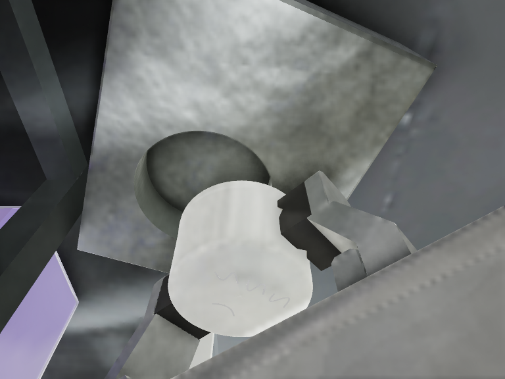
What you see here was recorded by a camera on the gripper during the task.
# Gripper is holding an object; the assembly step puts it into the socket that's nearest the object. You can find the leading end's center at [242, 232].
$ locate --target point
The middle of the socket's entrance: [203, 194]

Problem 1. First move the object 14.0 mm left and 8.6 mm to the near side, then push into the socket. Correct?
Yes. It's already straight, so go ahead.
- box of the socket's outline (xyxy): [134, 130, 272, 245]
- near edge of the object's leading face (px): [251, 180]
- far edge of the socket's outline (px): [199, 244]
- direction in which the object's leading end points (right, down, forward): [0.00, -0.56, 0.83]
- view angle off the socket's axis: 36°
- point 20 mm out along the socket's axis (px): [195, 235]
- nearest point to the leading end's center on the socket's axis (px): [201, 206]
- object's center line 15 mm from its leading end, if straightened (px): [241, 266]
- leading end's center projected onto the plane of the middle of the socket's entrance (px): [243, 219]
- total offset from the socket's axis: 16.4 mm
